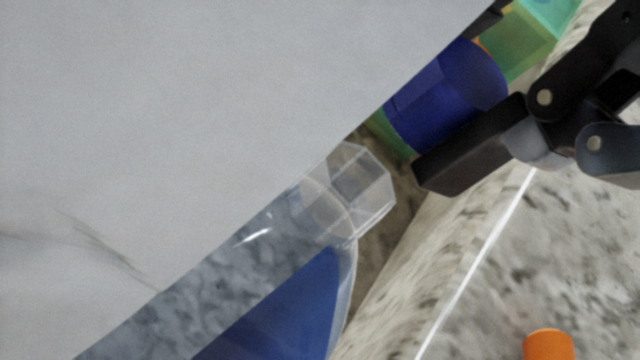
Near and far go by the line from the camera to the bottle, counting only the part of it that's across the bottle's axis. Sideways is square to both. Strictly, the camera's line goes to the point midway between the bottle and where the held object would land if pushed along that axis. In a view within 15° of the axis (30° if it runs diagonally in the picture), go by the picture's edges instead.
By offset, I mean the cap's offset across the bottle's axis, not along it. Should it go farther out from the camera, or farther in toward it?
Farther in toward the camera, 5 mm.
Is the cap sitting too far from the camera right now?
Yes
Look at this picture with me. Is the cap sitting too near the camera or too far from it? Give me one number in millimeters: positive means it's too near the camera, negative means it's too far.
-5 mm
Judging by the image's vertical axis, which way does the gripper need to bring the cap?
Down
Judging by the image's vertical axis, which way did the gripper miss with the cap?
Up
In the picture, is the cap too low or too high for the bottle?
It's too high in the picture.
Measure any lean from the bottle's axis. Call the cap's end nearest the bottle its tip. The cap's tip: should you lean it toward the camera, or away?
away
